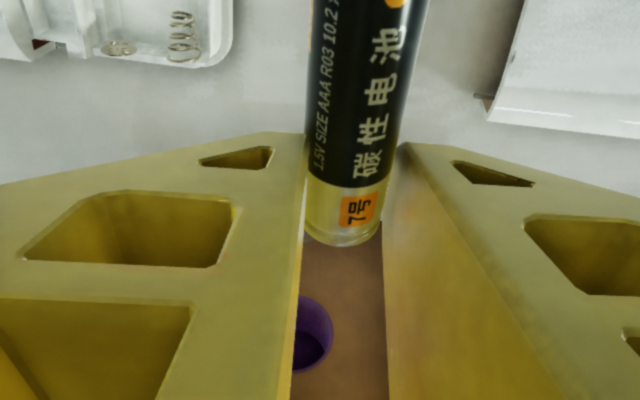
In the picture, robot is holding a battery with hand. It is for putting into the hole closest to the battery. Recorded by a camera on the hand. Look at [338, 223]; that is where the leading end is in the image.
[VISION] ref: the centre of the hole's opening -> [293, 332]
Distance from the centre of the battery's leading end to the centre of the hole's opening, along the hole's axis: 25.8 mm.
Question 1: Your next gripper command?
Tilt the battery's rear end 9° to the near side, pivoting on its leading end. Move the battery 5.7 mm left and 5.1 mm to the near side. Then push it straight in.

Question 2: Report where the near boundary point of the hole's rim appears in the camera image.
[290, 370]

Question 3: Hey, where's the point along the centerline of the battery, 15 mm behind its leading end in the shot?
[351, 131]

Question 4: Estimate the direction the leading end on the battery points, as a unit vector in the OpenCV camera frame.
[-0.07, 0.70, 0.72]

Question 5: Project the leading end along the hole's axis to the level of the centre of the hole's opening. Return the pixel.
[328, 305]

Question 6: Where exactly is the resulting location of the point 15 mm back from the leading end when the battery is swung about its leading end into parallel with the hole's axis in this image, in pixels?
[347, 146]
